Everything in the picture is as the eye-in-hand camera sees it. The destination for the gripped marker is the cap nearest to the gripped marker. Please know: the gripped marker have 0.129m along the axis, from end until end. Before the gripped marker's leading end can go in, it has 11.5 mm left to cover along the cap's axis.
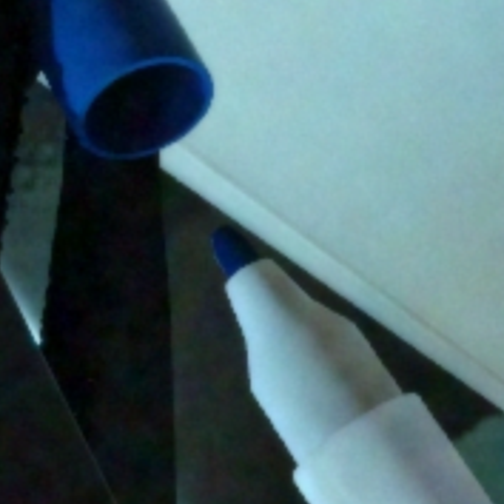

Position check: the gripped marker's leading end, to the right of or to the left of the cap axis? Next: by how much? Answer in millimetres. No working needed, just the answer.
0.5 mm right
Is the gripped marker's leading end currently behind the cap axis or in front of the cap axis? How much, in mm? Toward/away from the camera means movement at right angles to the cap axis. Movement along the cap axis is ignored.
8.3 mm behind
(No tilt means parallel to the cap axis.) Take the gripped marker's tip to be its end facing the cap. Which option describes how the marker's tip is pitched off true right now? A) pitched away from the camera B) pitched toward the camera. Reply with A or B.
B
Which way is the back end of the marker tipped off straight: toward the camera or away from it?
The back end is tipped away from the camera.
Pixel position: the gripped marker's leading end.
(217, 227)
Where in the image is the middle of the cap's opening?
(146, 109)
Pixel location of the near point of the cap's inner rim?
(126, 73)
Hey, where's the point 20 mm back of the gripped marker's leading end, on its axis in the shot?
(316, 377)
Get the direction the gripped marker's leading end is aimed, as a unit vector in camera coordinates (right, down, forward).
[-0.56, -0.80, 0.20]
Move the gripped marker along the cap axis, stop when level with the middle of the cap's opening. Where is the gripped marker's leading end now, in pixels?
(173, 148)
